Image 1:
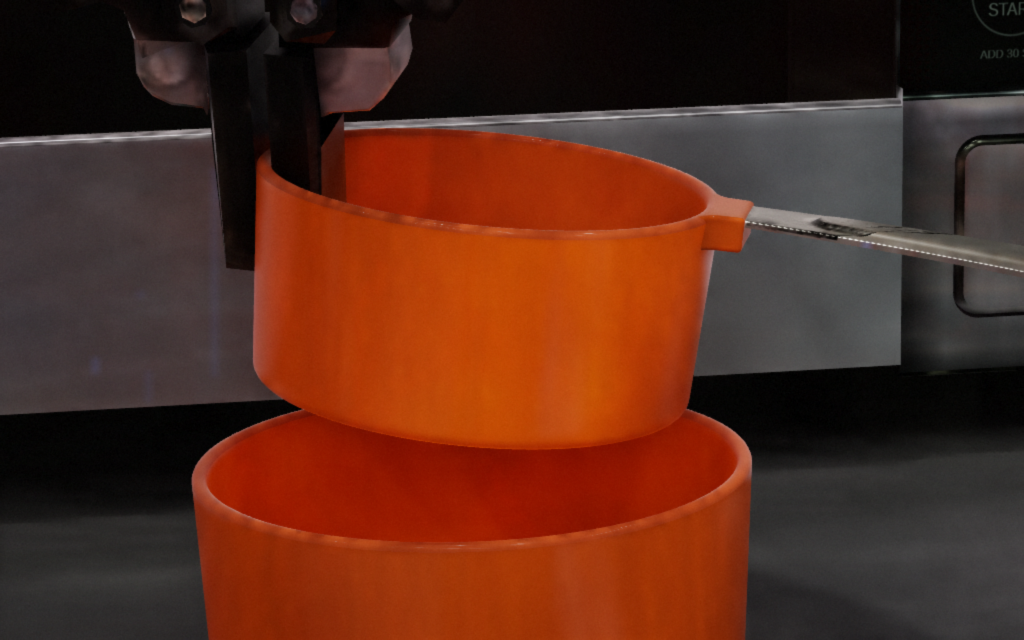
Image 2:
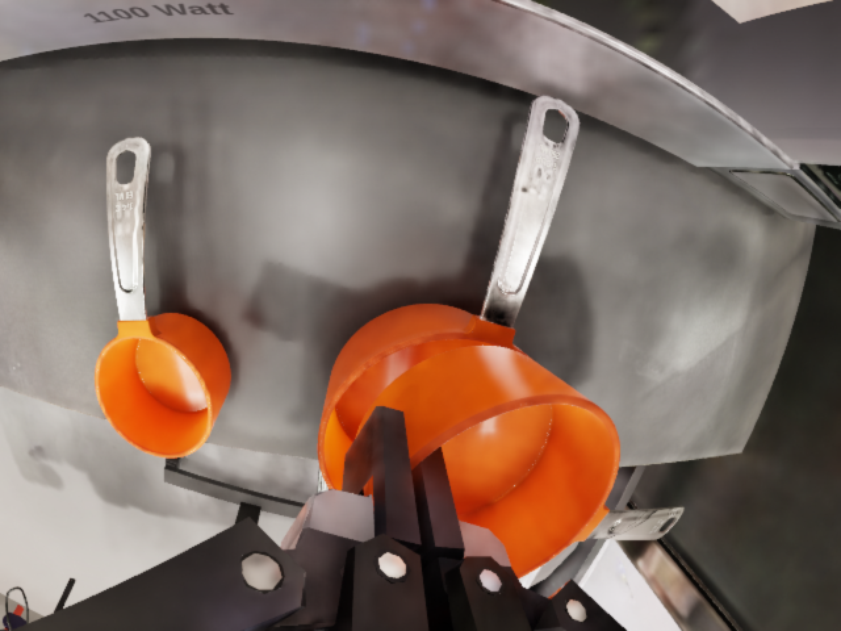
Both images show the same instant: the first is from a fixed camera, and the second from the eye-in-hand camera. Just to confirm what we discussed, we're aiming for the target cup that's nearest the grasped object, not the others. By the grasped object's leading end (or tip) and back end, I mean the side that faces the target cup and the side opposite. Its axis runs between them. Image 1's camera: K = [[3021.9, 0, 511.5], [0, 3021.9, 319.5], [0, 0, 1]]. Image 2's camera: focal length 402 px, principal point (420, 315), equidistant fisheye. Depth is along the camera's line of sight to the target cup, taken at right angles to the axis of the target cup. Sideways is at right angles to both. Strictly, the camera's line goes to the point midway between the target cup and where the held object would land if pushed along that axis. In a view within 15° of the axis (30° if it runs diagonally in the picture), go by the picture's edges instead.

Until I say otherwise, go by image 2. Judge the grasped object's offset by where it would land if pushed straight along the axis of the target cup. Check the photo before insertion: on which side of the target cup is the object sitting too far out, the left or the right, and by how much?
The right, 6.1 mm

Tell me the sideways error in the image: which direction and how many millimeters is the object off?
Right, 6.1 mm

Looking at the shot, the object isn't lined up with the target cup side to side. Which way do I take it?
Left

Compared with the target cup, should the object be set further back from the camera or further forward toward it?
Further back

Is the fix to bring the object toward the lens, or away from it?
Away from the lens, 7.8 mm.

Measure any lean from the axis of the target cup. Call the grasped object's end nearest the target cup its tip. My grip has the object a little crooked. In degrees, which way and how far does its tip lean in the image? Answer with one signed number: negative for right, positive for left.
5°

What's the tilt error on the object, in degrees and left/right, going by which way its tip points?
5° left

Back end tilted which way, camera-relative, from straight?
Away from the camera.

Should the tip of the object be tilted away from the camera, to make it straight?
Yes

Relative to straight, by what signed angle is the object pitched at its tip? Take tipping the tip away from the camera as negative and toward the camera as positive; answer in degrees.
+5°
